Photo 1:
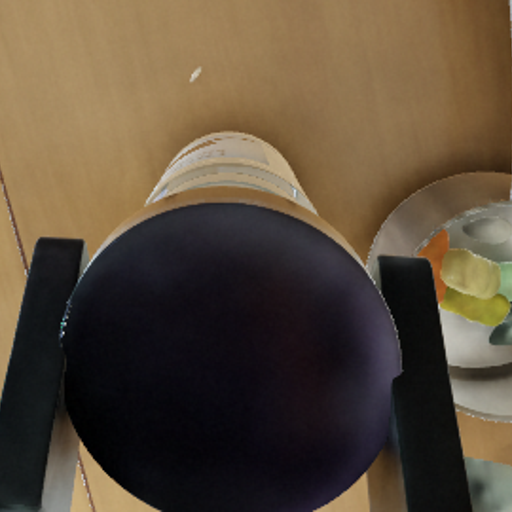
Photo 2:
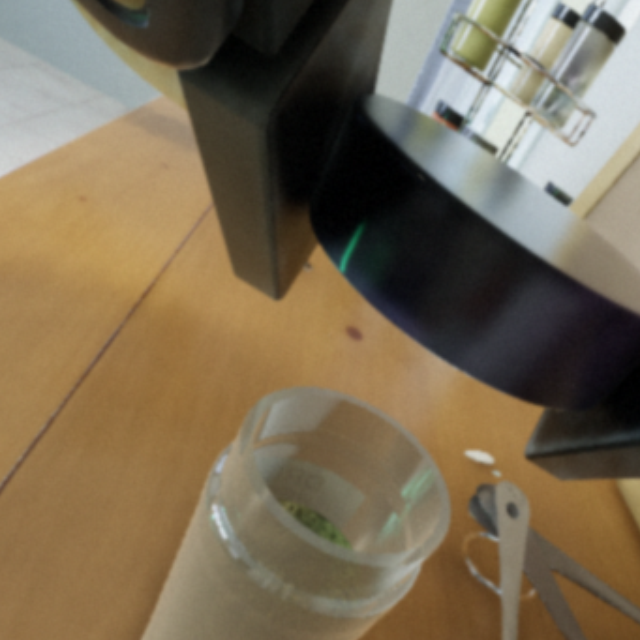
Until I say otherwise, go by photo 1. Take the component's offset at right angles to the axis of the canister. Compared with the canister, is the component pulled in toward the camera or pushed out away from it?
Pulled in
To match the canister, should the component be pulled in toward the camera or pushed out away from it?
Pushed out
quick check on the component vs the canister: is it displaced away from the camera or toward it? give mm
toward the camera, 1.9 mm
